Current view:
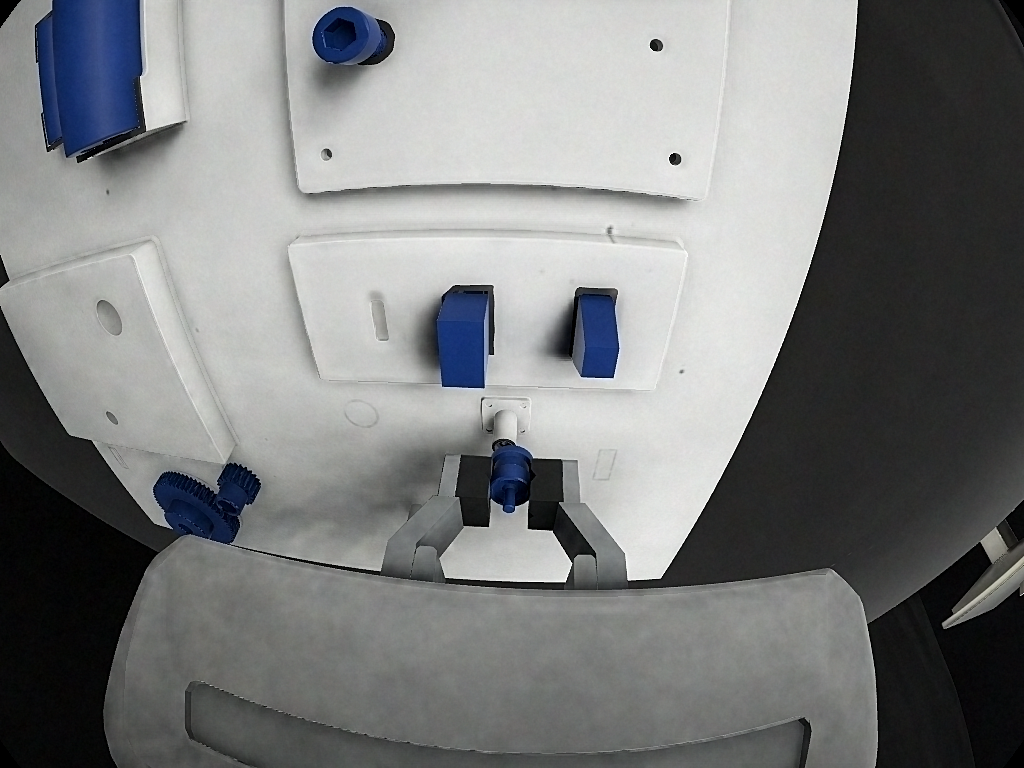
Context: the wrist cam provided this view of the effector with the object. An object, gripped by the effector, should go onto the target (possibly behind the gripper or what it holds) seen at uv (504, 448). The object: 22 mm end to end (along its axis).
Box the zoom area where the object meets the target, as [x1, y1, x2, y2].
[450, 420, 600, 570]
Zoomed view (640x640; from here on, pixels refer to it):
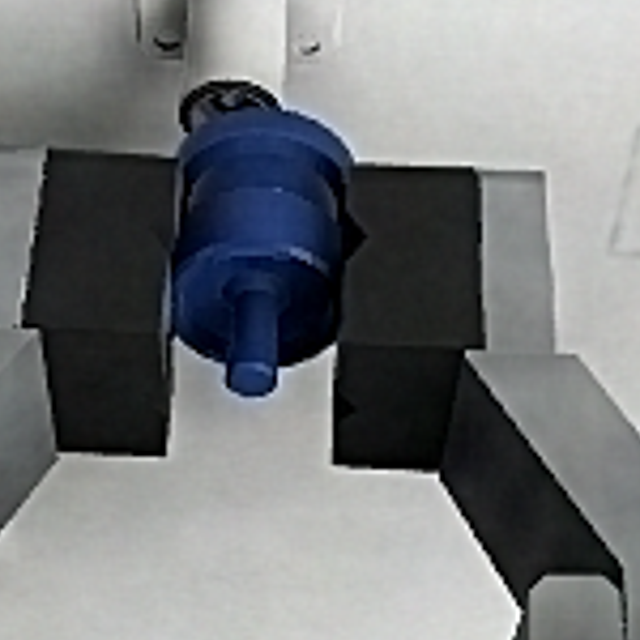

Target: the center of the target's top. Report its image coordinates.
x=230, y=120

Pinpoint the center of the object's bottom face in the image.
x=264, y=175

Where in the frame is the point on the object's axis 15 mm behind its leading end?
x=255, y=311

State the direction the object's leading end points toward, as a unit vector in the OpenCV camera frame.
[0.04, -0.51, 0.86]

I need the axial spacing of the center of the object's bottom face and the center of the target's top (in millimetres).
5.9

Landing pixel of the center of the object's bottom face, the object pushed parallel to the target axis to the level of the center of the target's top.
x=266, y=120

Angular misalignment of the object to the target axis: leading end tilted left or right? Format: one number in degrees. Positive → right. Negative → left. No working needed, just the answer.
1

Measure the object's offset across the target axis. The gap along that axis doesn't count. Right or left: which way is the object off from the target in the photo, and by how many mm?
Right, 2.9 mm

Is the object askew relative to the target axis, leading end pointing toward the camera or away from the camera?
away

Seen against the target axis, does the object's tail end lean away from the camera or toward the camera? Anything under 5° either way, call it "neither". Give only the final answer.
toward
